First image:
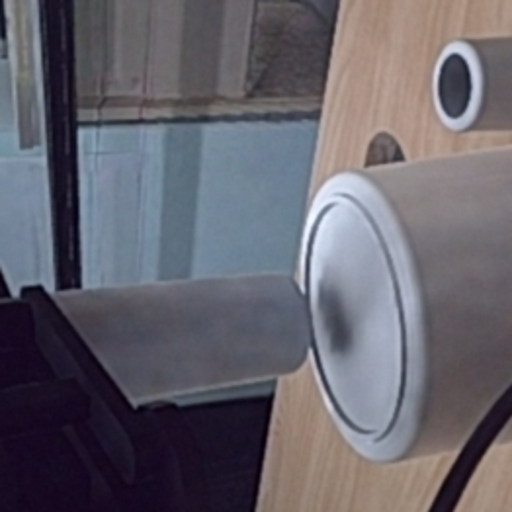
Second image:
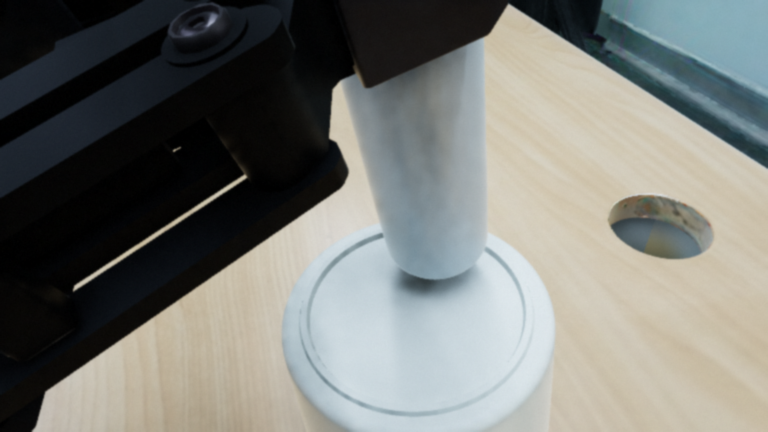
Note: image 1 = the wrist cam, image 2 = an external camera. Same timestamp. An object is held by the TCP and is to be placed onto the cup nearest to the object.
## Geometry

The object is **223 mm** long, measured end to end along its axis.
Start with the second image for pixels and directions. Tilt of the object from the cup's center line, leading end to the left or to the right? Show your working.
Leading end at (436, 239)
30 mm back along its center line: (423, 150)
If it were straight, that would be at (432, 133)
The difference has a component of 10.9 px to the left
At about 5.03 px/mm, that's 10.9 / 5.03 = 2.2 mm
Its rear end leans asin(2.2 / 30) = 4° that way, so its leading end points to the right
Answer: Right
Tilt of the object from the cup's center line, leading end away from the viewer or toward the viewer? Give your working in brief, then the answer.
Leading end at (436, 239)
30 mm back along its center line: (423, 150)
If it were straight, that would be at (432, 133)
The difference has a component of 13.6 px toward the viewer
At about 2.81 px/mm, that's 13.6 / 2.81 = 4.8 mm
Its rear end leans asin(4.8 / 30) = 9° that way, so its leading end points away from the viewer
Answer: Away
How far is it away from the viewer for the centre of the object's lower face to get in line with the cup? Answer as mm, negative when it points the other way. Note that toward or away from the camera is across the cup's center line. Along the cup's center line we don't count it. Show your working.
The second image: leading end at (436, 239), cup at (414, 305)
The first image: leading end at (287, 322), cup at (350, 315)
Let g be the gap along the axis, d the offset away from the second image's camera, and s the offset to the right in the second image
s ≈ 6.4 mm
In the second image it looks 15.4 mm out along the axis: 0.61 g + 0.79 d - 0.03 s = 15.4
In the first image it looks 14.9 mm out along the axis: 0.92 g + 0.34 d + 0.17 s = 14.9
Solving: g = 10.8 mm, d = 11.4 mm
Answer: -11.4
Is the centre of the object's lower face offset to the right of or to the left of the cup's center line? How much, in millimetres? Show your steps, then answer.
Leading end at (436, 239), cup at (414, 305)
Gap along the axis ≈ 10.7 mm
Pushed straight on, it lands at (437, 268)
Its miss has a component of 25.7 px to the right
Scale that way ≈ 4.04 px/mm
Offset = 25.7 / 4.04 = 6.4 mm
Answer: Right, 6.4 mm
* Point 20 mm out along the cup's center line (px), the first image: (265, 327)
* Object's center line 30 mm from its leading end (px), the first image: (166, 338)
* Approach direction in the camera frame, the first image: [0.93, -0.08, 0.36]
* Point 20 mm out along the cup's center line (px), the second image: (409, 247)
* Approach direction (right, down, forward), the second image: [0.10, 0.74, 0.66]
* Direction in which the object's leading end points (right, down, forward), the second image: [0.17, 0.62, 0.77]
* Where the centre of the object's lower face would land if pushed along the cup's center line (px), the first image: (329, 316)
